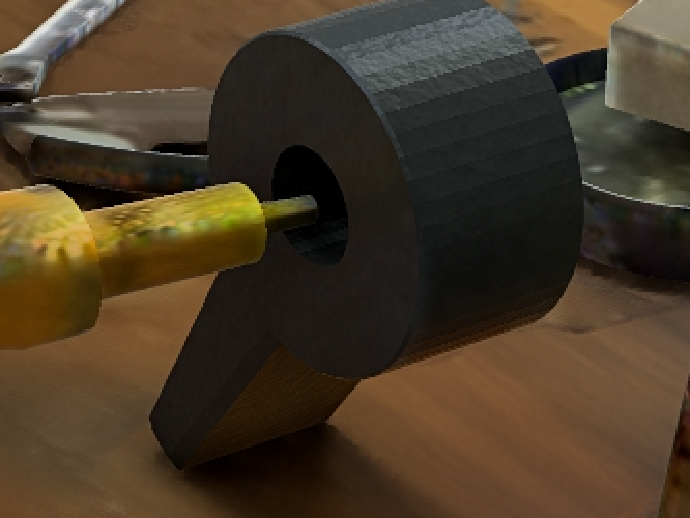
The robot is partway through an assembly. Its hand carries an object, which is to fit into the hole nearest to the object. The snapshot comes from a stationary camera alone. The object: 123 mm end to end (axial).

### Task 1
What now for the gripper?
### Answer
Swing the object's rear end 4 deg down in the image, pivoting on its leading end. Then push it straight in.
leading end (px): [309, 209]
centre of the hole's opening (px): [309, 207]
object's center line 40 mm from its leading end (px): [60, 262]
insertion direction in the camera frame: [0.78, -0.26, 0.57]
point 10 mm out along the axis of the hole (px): [250, 225]
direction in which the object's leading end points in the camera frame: [0.79, -0.19, 0.58]

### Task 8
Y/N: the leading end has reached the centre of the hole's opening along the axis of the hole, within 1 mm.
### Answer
yes
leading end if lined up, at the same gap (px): [307, 208]
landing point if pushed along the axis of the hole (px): [312, 208]
